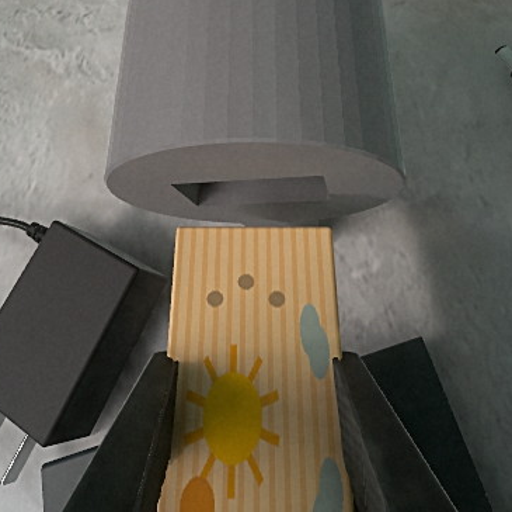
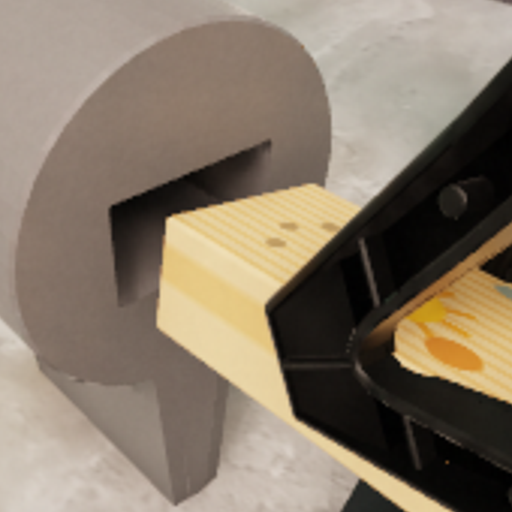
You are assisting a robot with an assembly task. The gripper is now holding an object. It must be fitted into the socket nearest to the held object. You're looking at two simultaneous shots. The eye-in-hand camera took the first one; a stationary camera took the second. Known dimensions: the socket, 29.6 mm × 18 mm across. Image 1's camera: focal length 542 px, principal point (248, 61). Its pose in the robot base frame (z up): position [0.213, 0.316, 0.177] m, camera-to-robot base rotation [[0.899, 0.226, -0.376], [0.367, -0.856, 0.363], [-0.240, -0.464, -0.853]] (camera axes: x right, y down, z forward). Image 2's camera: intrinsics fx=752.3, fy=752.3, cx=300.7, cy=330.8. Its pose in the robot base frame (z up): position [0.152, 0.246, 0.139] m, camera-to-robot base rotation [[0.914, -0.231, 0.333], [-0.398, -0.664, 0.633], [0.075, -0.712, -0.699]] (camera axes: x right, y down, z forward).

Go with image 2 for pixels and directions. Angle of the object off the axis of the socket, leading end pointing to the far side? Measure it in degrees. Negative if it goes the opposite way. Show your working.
If it were straight, the object would be seen about 55° from end-on
It's seen about 53° from end-on
Its tail end leans 55 - 53 = 2° to the near side, so its leading end points to the far side
Final answer: +2
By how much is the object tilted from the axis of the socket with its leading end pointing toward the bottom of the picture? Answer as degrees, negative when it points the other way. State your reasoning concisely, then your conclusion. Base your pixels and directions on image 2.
Leading end at (237, 250)
30 mm back along its center line: (403, 351)
If it were straight, that would be at (398, 366)
The difference has a component of 14.9 px toward the top of the picture
At about 8.05 px/mm, that's 14.9 / 8.05 = 1.9 mm
Its tail end leans asin(1.9 / 30) = 4° that way, so its leading end points toward the bottom of the picture
Final answer: +4
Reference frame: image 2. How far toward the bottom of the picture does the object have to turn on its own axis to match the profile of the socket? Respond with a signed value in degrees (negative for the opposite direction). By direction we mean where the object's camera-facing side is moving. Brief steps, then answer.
Across its leading end, its midline runs from (229, 301) to (245, 196)
Matched to the socket, that would run from (238, 297) to (236, 199)
So it's rolled about 12° toward the top of the picture
Final answer: +12
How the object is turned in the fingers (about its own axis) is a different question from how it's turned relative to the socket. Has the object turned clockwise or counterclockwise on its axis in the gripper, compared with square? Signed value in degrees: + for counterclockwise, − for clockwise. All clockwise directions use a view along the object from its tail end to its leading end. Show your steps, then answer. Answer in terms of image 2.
Across its leading end, its midline runs from (229, 301) to (245, 196)
Square in the fingers, that would run from (229, 301) to (246, 196)
So it's rolled about 1° counterclockwise
Final answer: +1
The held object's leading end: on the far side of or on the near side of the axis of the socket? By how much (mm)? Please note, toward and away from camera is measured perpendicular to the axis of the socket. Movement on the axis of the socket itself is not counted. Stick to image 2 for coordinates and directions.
0.0 mm
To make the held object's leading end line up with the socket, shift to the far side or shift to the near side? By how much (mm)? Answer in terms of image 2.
0.0 mm
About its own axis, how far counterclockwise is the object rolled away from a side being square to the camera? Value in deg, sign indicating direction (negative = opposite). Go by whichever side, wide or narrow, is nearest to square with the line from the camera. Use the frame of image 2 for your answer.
+34
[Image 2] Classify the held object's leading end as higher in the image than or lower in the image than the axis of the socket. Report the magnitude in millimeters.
0.0 mm
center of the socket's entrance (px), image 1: (254, 192)
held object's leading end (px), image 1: (254, 238)
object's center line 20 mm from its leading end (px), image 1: (254, 354)
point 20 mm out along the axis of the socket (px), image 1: (254, 299)
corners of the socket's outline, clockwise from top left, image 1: (169, 184), (323, 175), (331, 199), (197, 206)
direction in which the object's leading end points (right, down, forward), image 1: [0.01, -0.84, 0.54]
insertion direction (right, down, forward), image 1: [0.01, -0.88, 0.48]
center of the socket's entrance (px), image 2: (197, 222)
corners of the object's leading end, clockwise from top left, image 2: (164, 214), (313, 181), (293, 278), (153, 327)
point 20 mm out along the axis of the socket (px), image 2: (291, 290)
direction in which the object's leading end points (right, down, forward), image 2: [-0.73, -0.47, 0.50]
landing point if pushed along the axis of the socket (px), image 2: (197, 222)
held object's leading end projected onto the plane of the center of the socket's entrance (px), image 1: (254, 192)
